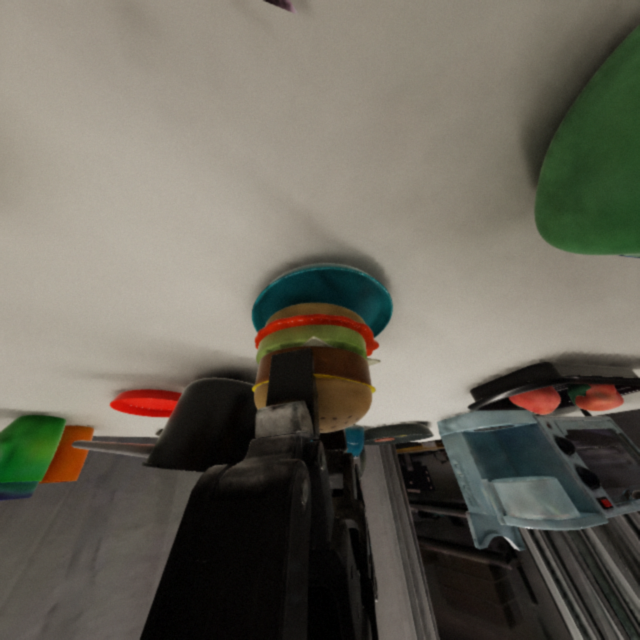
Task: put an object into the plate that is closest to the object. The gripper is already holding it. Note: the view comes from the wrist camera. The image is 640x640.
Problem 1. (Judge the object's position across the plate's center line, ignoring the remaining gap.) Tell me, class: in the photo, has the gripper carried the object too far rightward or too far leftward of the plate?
It has carried it too far leftward.
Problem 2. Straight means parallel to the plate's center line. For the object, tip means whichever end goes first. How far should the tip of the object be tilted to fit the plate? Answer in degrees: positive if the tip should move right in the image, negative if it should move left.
-5°
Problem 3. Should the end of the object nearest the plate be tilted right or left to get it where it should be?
left
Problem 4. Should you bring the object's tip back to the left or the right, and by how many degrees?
The left, 5°
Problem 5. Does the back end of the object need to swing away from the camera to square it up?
No
